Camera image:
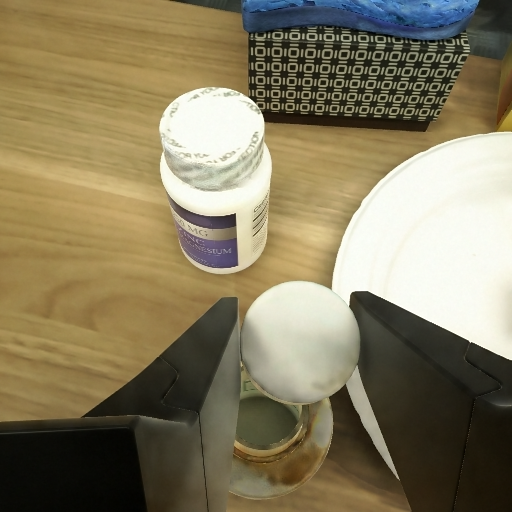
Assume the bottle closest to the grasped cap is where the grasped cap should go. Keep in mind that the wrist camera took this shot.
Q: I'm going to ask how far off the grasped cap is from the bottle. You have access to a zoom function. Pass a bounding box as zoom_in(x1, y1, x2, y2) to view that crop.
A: zoom_in(160, 220, 440, 500)
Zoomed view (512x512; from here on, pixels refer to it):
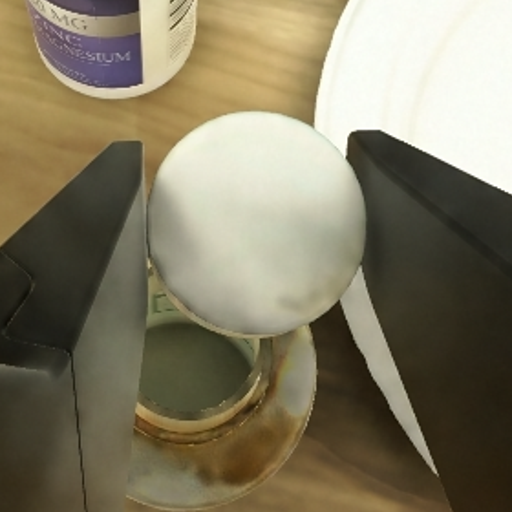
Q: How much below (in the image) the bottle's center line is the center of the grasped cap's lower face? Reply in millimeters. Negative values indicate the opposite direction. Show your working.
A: Leading end at (249, 228), bottle at (188, 335)
Gap along the axis ≈ 12.0 mm
Pushed straight on, it lands at (242, 253)
Its miss has a component of 82.6 px toward the top of the picture
Scale that way ≈ 7.23 px/mm
Offset = 82.6 / 7.23 = 11.4 mm
Final answer: -11.4
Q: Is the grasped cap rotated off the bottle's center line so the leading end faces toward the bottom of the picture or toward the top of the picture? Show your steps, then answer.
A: Leading end at (249, 228)
10 mm back along its center line: (255, 219)
If it were straight, that would be at (256, 203)
The difference has a component of 15.8 px toward the bottom of the picture
At about 8.08 px/mm, that's 15.8 / 8.08 = 2.0 mm
Its rear end leans asin(2.0 / 10) = 12° that way, so its leading end points toward the top of the picture
Final answer: up
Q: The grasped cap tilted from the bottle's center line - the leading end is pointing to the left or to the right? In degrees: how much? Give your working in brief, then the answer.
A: Leading end at (249, 228)
10 mm back along its center line: (255, 219)
If it were straight, that would be at (256, 203)
The difference has a component of 1.1 px to the left
At about 8.36 px/mm, that's 1.1 / 8.36 = 0.1 mm
Its rear end leans asin(0.1 / 10) = 1° that way, so its leading end points to the right
Final answer: 1° right
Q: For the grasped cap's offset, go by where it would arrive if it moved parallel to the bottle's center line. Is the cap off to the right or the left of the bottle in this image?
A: The right
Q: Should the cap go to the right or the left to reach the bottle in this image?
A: The left
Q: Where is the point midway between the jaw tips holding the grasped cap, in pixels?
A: (231, 173)
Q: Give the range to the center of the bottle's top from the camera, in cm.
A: 12.2 cm
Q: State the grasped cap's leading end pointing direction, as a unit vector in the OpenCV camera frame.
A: [0.00, 0.28, 0.96]
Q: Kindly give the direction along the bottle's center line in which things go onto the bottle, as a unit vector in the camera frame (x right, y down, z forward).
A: [-0.01, 0.47, 0.88]
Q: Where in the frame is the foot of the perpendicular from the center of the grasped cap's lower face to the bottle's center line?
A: (190, 317)
